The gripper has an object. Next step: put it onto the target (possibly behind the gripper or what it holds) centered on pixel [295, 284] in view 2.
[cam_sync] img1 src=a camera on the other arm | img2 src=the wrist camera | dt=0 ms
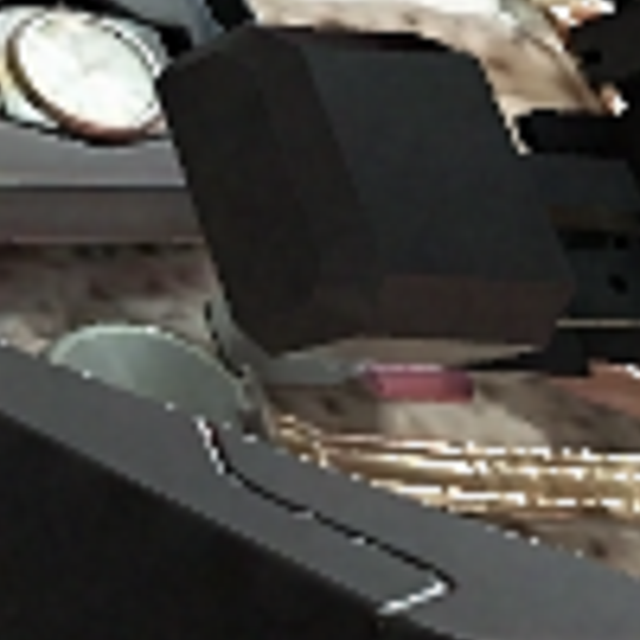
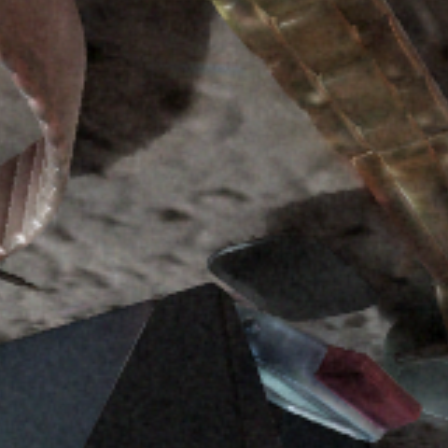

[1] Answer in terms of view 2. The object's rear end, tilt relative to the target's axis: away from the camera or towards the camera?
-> away
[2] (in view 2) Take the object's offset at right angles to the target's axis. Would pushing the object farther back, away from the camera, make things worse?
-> No
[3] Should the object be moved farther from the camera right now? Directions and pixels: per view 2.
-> Yes
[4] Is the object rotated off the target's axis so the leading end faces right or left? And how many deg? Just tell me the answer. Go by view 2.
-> right, 24°
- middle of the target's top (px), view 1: [277, 339]
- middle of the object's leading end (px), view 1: [360, 340]
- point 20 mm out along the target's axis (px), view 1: [343, 314]
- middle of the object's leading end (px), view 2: [297, 346]
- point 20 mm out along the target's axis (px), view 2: [291, 394]
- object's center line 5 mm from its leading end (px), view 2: [283, 375]
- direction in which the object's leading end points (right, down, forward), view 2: [0.45, -0.87, 0.20]
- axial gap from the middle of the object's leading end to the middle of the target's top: 14.8 mm
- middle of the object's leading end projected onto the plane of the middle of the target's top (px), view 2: [301, 263]
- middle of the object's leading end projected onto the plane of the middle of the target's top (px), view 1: [310, 358]
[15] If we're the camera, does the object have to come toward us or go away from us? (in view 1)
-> toward us
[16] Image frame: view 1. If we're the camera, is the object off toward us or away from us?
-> away from us
